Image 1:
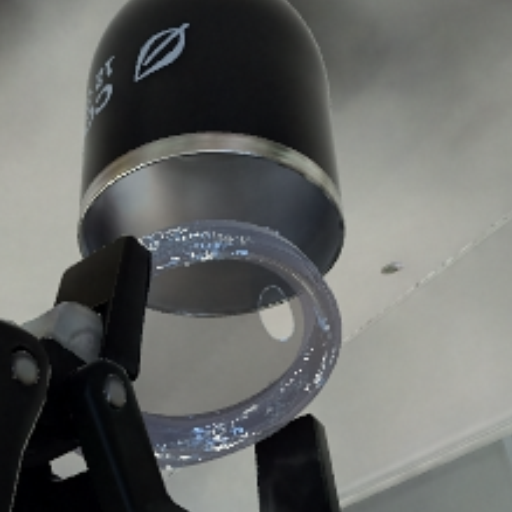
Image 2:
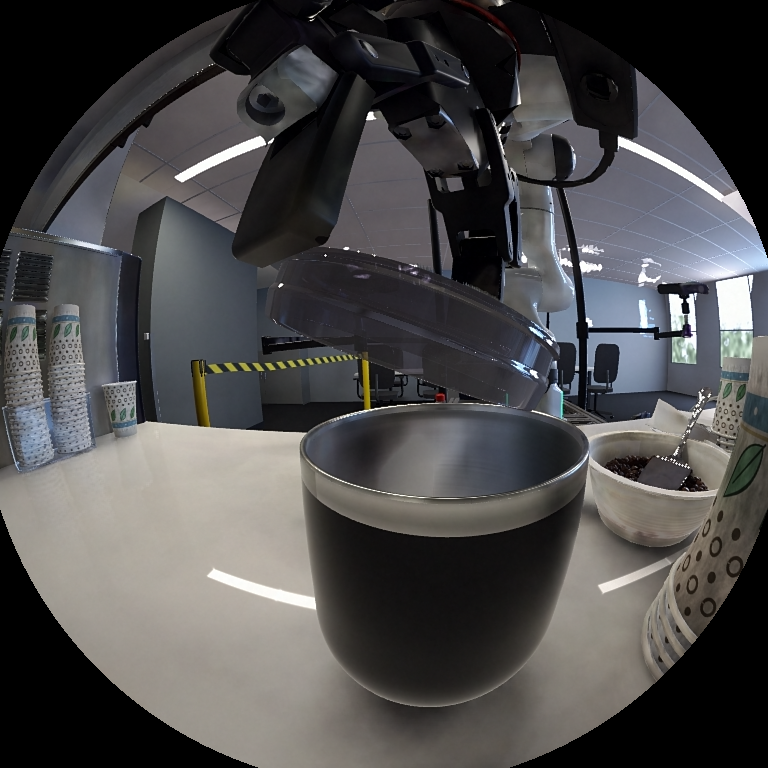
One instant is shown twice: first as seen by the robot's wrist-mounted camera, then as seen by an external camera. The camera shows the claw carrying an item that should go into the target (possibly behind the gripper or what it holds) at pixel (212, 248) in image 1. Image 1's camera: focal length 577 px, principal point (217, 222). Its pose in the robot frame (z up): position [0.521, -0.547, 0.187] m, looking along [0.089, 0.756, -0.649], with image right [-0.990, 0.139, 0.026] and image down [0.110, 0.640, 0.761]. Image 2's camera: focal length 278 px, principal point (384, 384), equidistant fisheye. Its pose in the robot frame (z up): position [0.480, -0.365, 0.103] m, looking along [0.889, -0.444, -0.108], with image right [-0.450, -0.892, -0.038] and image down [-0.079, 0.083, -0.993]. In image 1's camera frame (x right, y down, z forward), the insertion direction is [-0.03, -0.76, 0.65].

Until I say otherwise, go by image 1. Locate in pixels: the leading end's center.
(198, 327)

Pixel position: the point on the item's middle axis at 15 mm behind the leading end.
(209, 363)

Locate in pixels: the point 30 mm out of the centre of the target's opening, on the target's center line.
(214, 337)

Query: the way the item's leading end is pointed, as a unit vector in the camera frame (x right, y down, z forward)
[-0.22, -0.49, 0.84]

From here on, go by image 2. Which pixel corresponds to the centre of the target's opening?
(444, 429)

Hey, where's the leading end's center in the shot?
(400, 357)

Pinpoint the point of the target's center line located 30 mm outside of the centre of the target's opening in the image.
(442, 320)

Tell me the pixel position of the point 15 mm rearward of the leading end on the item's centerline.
(419, 304)

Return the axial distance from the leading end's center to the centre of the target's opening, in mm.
20.5 mm

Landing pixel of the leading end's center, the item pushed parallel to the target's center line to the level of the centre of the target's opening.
(403, 431)

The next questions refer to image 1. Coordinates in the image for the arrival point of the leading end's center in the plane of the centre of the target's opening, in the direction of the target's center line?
(198, 270)

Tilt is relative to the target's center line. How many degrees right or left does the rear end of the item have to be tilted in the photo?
11° left.

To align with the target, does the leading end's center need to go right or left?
Right

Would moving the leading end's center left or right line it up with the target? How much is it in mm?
Right, 4.3 mm

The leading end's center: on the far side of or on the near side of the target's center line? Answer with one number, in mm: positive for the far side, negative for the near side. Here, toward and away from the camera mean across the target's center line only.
10.9

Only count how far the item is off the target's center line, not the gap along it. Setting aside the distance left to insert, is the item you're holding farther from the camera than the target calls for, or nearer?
Farther

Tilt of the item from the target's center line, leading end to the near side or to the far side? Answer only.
Far side

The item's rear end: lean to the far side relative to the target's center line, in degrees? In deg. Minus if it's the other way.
-19

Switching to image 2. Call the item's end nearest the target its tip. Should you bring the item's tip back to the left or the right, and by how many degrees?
The right, 22°
